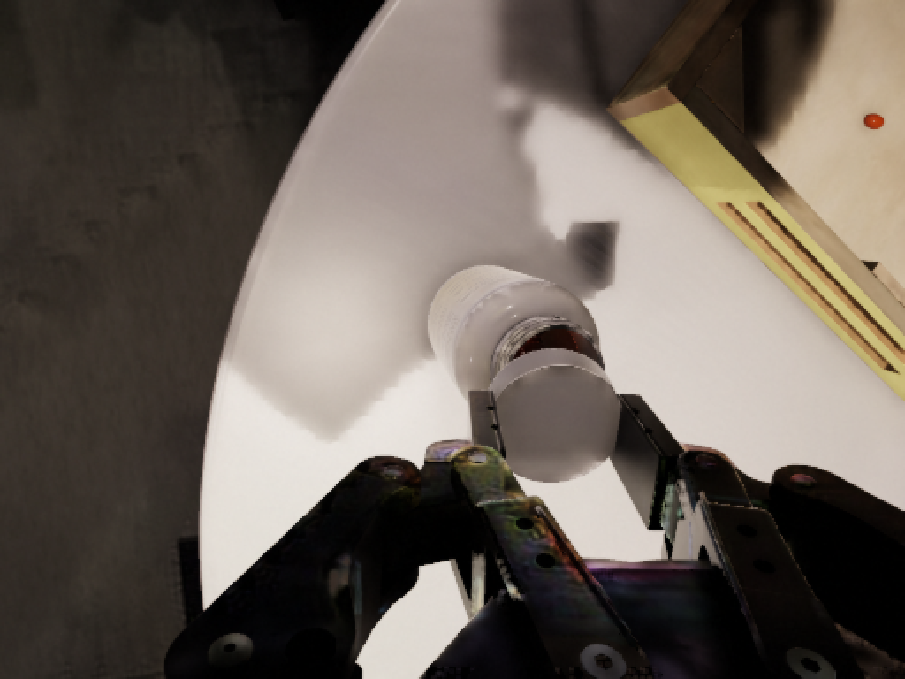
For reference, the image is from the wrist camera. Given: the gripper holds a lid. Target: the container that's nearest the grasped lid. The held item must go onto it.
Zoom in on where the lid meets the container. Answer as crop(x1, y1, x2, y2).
crop(370, 270, 600, 500)
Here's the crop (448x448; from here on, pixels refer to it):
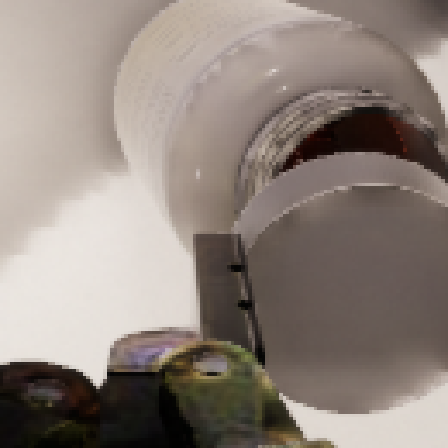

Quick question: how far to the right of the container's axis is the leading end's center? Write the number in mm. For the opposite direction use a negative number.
-5.5

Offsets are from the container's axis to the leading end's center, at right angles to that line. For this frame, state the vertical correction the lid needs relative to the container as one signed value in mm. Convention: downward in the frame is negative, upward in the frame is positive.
+6.2 mm

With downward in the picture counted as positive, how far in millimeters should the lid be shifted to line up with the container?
-6.2 mm

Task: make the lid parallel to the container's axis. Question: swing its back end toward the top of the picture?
Yes

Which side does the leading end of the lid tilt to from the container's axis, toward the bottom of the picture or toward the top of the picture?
Up

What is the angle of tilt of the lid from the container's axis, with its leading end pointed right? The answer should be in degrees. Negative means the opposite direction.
+11

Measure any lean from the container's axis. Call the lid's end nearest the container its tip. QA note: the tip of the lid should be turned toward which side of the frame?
Left
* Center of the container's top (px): [361, 209]
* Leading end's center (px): [350, 267]
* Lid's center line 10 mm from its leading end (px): [361, 301]
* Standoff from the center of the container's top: 10.3 mm
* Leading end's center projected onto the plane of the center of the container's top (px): [328, 246]
